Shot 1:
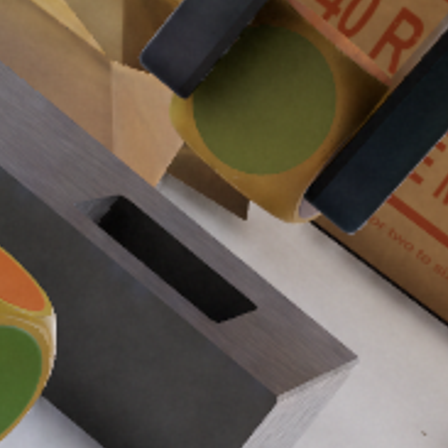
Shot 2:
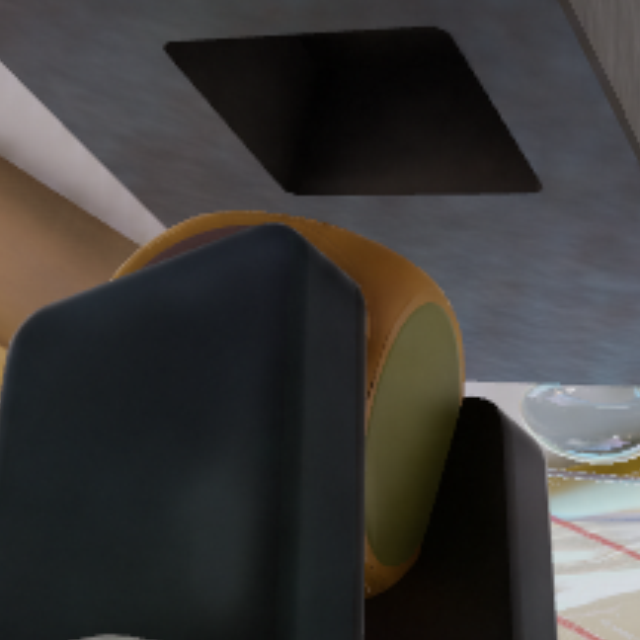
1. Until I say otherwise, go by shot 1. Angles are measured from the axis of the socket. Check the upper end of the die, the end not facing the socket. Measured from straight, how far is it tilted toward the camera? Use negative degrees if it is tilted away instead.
-3°

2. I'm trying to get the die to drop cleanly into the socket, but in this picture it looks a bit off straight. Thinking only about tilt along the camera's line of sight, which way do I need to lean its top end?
Toward the camera

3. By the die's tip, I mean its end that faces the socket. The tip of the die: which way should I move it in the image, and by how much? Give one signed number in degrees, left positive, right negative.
-2°
